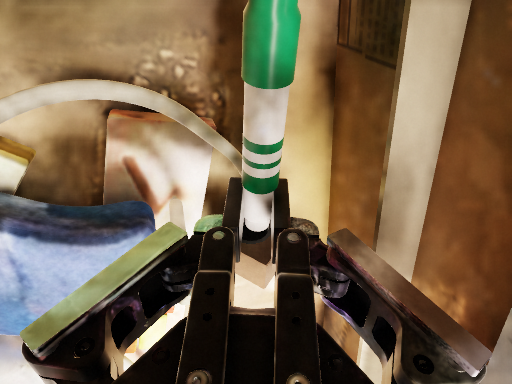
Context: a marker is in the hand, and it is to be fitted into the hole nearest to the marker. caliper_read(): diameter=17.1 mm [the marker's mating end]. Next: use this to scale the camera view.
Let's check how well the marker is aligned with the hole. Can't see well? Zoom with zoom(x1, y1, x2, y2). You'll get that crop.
zoom(180, 120, 330, 270)
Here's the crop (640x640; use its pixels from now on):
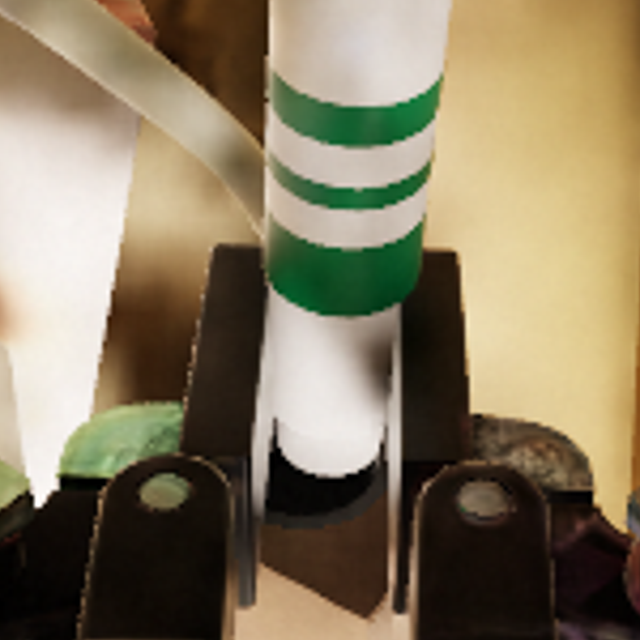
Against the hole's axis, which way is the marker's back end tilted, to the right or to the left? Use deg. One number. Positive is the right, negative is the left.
1
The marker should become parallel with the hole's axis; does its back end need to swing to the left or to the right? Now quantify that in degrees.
left, 1 deg
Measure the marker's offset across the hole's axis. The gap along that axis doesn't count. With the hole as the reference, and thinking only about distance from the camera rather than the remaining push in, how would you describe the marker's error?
Further from the camera than the target
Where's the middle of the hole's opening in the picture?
[303, 454]
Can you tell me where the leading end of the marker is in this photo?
[328, 435]
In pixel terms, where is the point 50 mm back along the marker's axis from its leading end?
[352, 110]
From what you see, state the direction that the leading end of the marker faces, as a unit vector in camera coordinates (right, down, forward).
[-0.05, 0.72, 0.70]
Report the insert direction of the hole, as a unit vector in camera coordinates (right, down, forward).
[-0.03, 0.71, 0.70]
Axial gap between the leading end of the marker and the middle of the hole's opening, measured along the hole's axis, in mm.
1.9 mm
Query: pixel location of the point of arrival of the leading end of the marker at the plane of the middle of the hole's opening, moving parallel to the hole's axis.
[328, 444]
